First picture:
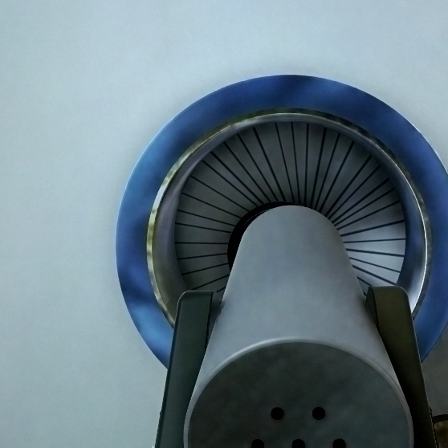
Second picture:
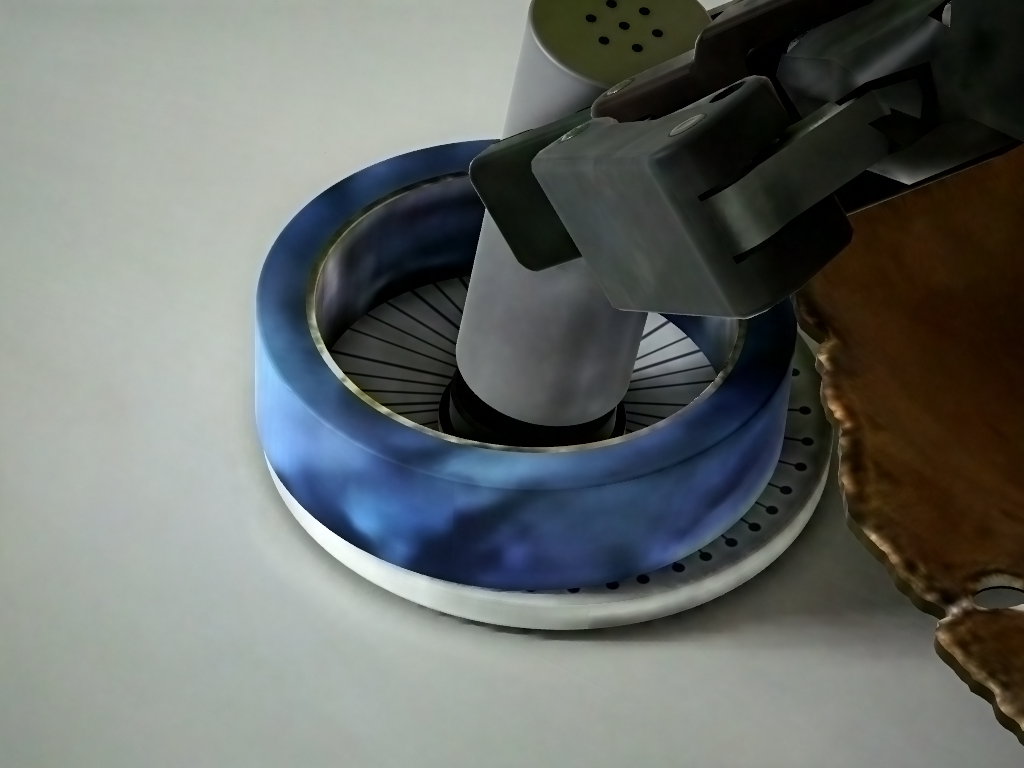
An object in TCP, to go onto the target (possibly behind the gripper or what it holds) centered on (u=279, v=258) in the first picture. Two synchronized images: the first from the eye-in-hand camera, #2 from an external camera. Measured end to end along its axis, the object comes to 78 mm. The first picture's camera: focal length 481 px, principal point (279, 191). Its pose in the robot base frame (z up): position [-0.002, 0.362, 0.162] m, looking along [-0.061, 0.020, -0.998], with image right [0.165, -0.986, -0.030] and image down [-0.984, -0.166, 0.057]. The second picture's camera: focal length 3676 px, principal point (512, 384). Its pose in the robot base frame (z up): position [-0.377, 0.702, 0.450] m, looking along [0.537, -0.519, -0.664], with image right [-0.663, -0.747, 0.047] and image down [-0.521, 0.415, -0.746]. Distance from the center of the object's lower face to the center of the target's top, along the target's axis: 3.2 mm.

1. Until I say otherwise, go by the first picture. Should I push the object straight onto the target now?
No. Swing the object's tail end 7.6 degrees toward the top of the picture, pivoting on its leading end. Shift the object 3.6 mm to the left and 1.0 mm toward the bottom of the picture. Then slide it straight on.
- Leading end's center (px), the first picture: (291, 257)
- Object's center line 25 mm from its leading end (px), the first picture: (292, 290)
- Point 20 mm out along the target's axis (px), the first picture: (277, 273)
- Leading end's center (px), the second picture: (543, 361)
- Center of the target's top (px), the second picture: (534, 387)
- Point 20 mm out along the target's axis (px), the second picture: (540, 300)
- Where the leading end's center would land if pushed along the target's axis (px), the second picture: (542, 374)
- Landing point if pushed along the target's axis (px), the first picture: (291, 255)
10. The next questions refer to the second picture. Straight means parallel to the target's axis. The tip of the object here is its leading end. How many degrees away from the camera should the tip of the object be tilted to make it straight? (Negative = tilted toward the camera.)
-3.7°
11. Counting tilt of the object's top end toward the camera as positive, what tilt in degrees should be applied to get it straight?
-3.7°
